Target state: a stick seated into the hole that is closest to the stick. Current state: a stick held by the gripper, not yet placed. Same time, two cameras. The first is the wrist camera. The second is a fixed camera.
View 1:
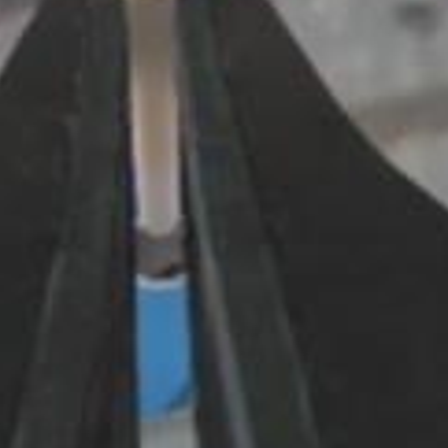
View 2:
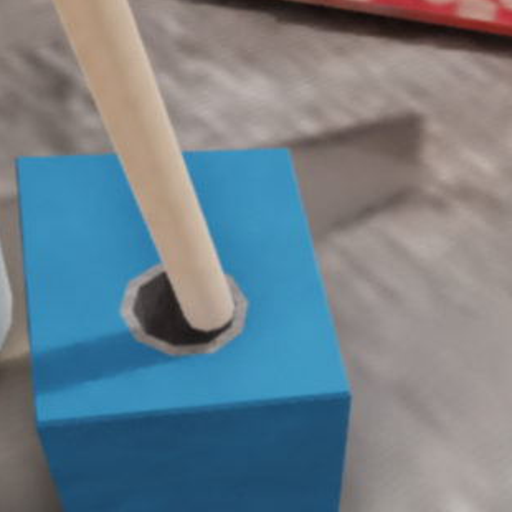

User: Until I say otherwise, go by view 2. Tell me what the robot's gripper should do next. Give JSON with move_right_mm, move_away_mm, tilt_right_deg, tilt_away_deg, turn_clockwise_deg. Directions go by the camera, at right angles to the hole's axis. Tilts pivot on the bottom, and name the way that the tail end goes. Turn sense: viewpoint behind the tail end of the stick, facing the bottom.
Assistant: {"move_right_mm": -2.5, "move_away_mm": 2.8, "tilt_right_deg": 13, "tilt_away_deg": -4, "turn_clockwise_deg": 0}
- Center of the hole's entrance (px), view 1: (161, 248)
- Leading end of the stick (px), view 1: (159, 220)
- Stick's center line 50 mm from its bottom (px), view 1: (155, 120)
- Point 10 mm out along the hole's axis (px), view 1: (151, 222)
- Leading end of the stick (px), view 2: (211, 314)
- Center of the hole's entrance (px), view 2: (184, 307)
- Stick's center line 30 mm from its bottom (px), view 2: (92, 6)
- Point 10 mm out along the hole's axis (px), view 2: (176, 228)
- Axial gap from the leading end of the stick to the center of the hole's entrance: 1.7 mm
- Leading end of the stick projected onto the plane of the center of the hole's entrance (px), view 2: (212, 327)
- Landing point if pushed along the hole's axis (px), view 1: (161, 225)
